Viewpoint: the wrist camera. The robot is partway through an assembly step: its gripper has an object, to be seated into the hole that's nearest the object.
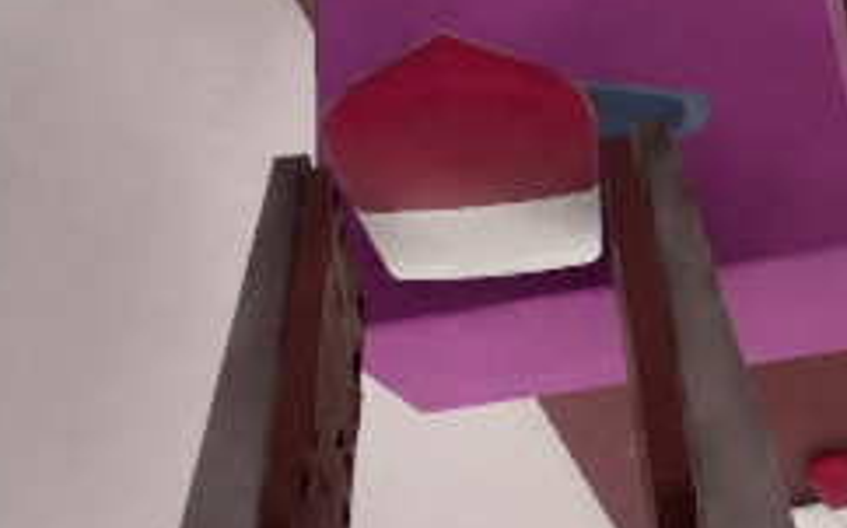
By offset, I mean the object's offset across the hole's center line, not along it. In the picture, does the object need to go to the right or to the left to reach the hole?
It needs to go to the right.
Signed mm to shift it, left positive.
-7.8 mm
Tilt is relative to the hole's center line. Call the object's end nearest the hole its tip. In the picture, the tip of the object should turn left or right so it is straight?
right
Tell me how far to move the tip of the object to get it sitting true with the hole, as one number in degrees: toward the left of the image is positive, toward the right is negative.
-12°
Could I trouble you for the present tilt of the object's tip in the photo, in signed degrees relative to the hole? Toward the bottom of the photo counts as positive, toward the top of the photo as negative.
-3°
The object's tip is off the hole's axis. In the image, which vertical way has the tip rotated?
Up
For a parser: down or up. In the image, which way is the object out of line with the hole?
down
